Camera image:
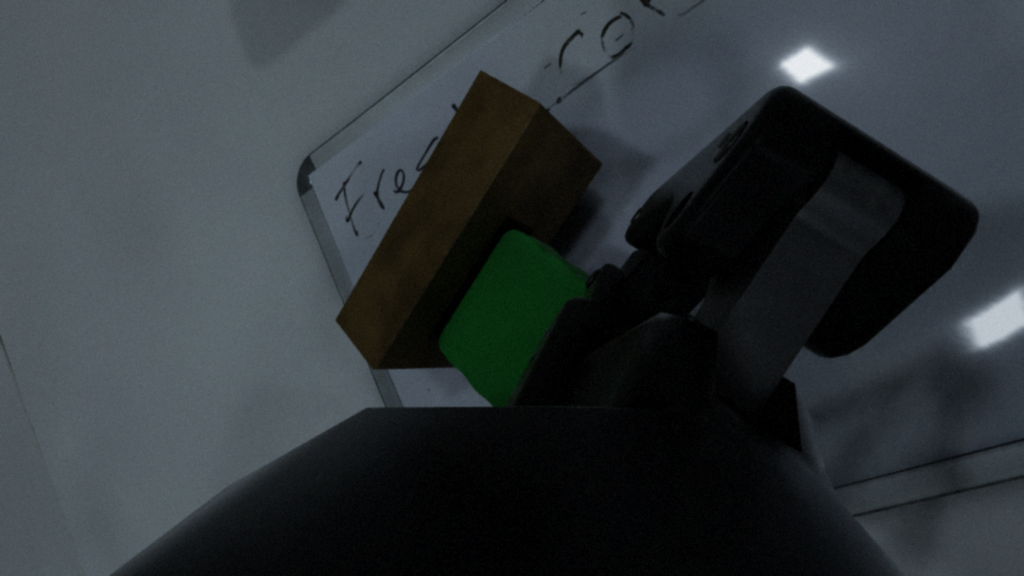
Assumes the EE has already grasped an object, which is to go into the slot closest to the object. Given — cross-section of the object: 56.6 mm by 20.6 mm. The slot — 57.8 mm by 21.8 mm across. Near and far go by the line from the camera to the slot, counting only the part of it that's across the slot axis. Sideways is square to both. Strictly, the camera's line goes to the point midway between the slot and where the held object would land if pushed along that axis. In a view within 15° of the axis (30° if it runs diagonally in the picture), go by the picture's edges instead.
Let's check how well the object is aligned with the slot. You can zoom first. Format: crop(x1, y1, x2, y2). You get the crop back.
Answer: crop(360, 140, 610, 390)
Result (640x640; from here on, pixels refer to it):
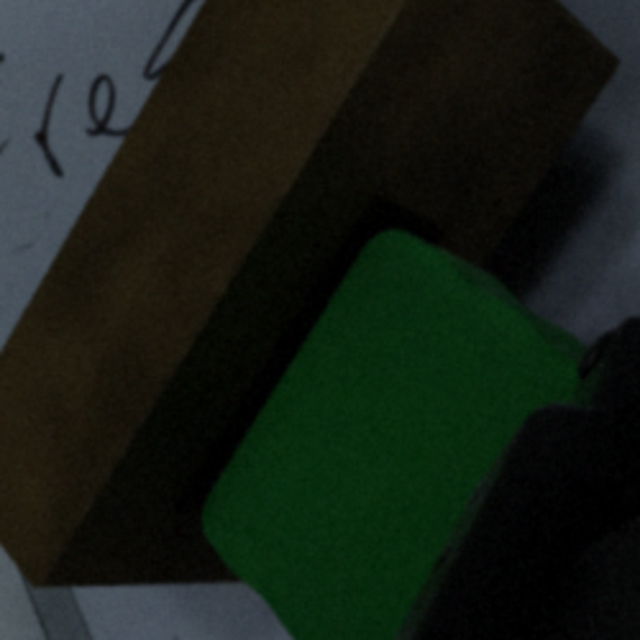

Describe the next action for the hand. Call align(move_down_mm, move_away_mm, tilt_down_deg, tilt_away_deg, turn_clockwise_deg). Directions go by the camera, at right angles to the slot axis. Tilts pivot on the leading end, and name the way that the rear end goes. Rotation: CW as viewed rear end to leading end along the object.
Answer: align(-0.6, -0.2, 0, 4, 0)

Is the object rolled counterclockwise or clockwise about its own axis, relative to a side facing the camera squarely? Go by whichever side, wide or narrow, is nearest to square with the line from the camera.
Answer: counterclockwise
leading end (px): [322, 383]
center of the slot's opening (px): [312, 368]
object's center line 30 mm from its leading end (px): [450, 500]
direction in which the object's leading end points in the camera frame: [-0.63, -0.55, 0.55]
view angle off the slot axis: 57°
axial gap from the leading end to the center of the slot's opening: 3.2 mm
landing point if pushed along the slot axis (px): [310, 371]
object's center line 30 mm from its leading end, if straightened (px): [454, 504]
